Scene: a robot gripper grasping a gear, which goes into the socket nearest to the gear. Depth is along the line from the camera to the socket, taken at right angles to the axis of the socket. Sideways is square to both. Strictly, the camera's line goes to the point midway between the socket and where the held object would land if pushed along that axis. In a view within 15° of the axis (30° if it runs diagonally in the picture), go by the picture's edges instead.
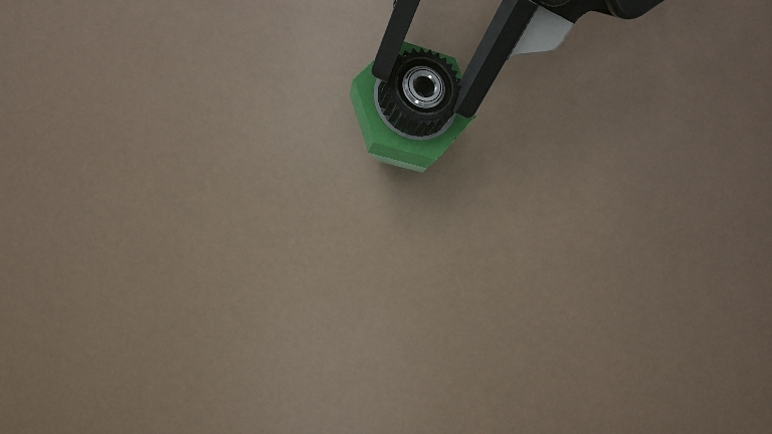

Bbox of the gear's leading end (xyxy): [378, 65, 450, 136]
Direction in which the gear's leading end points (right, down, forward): [-0.21, 0.13, 0.97]
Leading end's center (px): (415,100)
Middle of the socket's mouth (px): (416,97)
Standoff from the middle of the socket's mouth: 2.2 mm
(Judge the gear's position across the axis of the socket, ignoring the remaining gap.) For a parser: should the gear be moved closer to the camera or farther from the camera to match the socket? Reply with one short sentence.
It should be moved farther from the camera.
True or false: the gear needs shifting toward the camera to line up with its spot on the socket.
False
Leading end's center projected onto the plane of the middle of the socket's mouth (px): (413,103)
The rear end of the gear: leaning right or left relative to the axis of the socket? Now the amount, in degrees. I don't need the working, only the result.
0°
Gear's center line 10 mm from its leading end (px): (423,88)
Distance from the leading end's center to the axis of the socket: 2.8 mm
